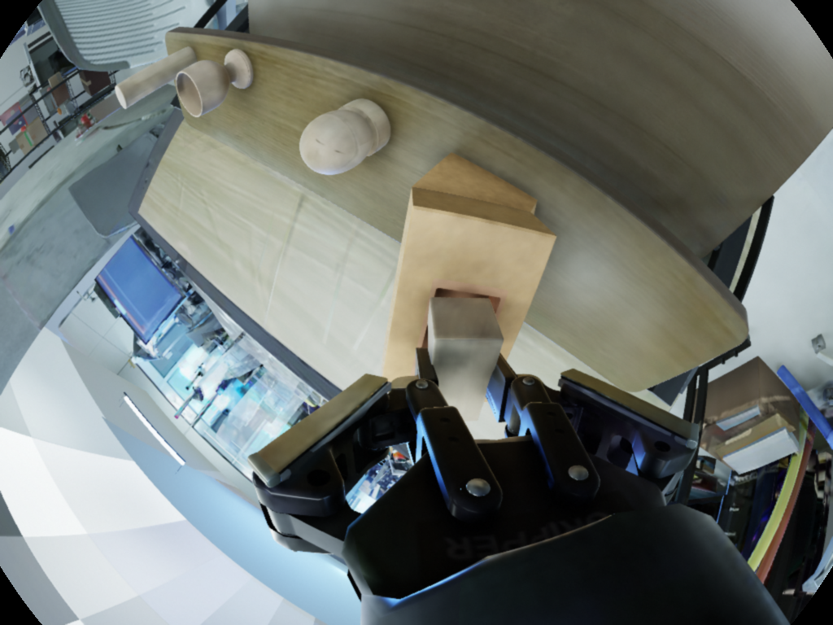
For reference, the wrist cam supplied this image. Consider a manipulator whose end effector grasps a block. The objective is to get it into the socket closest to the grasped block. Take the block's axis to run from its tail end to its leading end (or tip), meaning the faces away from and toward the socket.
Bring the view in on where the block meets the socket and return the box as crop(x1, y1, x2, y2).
crop(340, 200, 580, 440)
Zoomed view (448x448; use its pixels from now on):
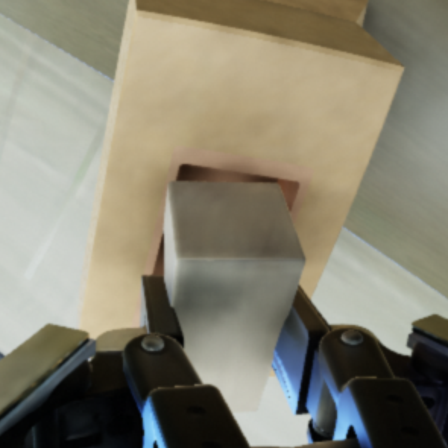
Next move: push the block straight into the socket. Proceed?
No. Swing the block's tail end 5 deg closer to the camera, pivoting on its leading end. Roll it 8 deg clockwise, as seen from its tail end. Shift the block 5.1 mm farther from the camera. Then guide it straight in.
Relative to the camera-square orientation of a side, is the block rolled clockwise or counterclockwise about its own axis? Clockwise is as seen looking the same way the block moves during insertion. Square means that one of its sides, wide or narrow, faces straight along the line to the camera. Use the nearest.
Clockwise
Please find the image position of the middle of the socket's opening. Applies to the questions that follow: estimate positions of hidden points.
x=212, y=268
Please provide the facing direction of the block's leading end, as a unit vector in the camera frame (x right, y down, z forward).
[-0.05, -0.62, 0.78]
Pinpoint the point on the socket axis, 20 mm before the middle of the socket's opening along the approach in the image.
x=220, y=314
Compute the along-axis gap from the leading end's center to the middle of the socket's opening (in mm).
6.2
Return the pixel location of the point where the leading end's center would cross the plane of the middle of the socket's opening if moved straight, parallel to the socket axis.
x=207, y=255
